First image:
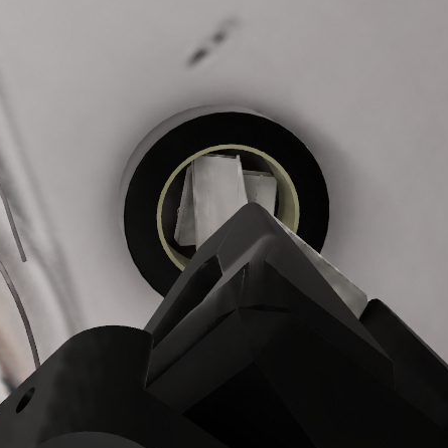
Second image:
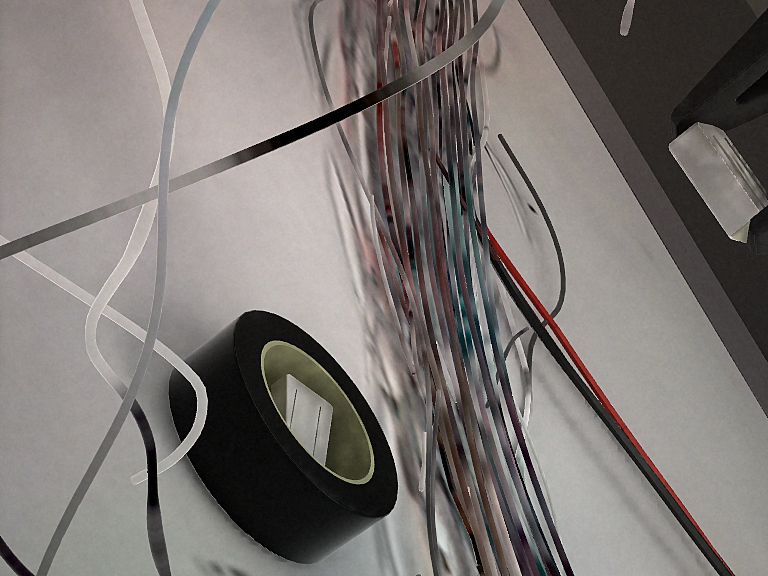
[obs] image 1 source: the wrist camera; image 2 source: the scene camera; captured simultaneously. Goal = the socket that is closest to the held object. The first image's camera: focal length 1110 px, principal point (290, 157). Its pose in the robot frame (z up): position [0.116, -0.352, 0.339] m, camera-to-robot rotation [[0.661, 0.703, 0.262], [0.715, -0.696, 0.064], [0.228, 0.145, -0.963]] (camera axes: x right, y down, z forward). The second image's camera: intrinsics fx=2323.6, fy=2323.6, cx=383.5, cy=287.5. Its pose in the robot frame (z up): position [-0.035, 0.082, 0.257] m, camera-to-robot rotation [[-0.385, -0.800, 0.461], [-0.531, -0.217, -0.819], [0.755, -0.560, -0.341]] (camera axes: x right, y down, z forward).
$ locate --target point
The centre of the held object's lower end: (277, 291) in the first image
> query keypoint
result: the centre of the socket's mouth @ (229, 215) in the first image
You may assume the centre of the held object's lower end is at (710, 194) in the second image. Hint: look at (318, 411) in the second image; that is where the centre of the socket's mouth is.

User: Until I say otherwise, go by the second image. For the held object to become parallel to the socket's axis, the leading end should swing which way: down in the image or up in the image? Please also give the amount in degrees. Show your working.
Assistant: Leading end at (710, 194)
10 mm back along its center line: (746, 165)
If it were straight, that would be at (747, 167)
The difference has a component of 2.2 px up in the image
At about 4.71 px/mm, that's 2.2 / 4.71 = 0.5 mm
Its rear end leans asin(0.5 / 10) = 3° that way, so its leading end points down in the image
So: up, 3°
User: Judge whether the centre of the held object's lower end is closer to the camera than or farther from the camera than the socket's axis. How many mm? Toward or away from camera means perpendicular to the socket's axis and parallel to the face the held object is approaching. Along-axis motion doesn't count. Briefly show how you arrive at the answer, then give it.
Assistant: The second image: leading end at (710, 194), socket at (318, 411)
The first image: leading end at (277, 291), socket at (229, 215)
Let g be the gap along the axis, d the offset away from the second image's camera, and s the offset downward in the second image
s ≈ 11.7 mm
In the second image it looks 95.0 mm out along the axis: 0.92 g + 0.39 d = 95.0
In the first image it looks -2.5 mm across the axis (right is positive): -0.87 d - 0.5 s = -2.5
Solving: g = 104.9 mm, d = -3.9 mm
So: closer, 3.9 mm
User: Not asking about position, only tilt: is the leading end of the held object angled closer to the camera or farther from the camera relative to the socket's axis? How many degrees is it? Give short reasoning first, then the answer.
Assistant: If it were straight, the held object would be seen about 78° from end-on
It's seen about 80° from end-on
Its rear end leans 80 - 78 = 2° farther from the camera, so its leading end points closer to the camera
So: closer, 2°
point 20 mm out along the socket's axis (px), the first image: (242, 231)
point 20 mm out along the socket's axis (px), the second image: (384, 364)
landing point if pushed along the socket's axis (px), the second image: (343, 456)
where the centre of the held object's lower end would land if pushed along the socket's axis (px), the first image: (193, 189)
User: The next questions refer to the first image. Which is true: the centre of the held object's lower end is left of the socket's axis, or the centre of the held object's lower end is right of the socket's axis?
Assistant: left
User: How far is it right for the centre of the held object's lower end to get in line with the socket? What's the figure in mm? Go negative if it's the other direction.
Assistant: 9.7
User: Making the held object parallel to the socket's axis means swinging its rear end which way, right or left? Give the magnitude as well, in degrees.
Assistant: left, 2°
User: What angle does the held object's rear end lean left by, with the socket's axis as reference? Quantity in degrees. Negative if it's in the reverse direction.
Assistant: -2
